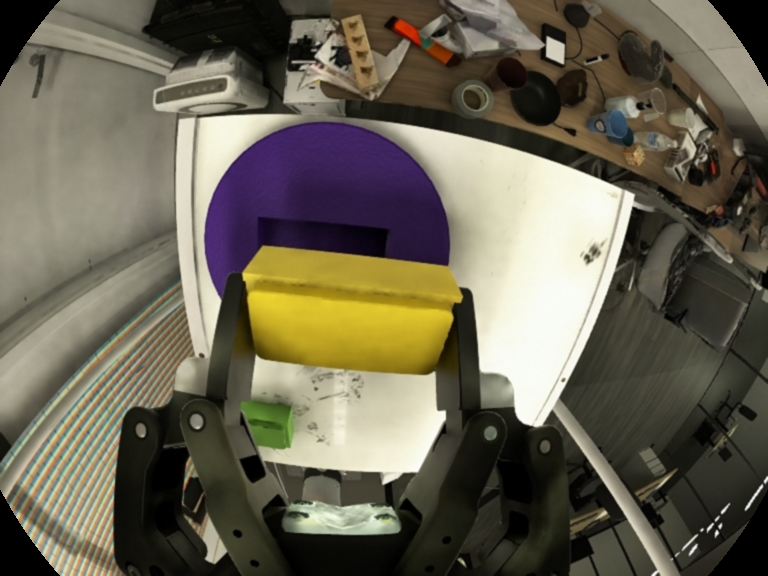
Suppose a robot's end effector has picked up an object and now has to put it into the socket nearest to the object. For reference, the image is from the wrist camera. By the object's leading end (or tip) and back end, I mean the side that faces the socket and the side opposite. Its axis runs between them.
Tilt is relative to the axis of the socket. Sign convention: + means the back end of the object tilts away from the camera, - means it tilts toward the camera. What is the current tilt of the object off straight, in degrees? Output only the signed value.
+7
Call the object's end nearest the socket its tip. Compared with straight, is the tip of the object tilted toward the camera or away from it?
The tip is tilted 7° toward the camera.
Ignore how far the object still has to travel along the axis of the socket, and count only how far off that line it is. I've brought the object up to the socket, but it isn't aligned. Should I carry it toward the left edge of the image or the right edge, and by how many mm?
The left edge, 17 mm
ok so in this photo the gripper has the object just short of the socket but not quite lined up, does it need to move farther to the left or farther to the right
farther to the left
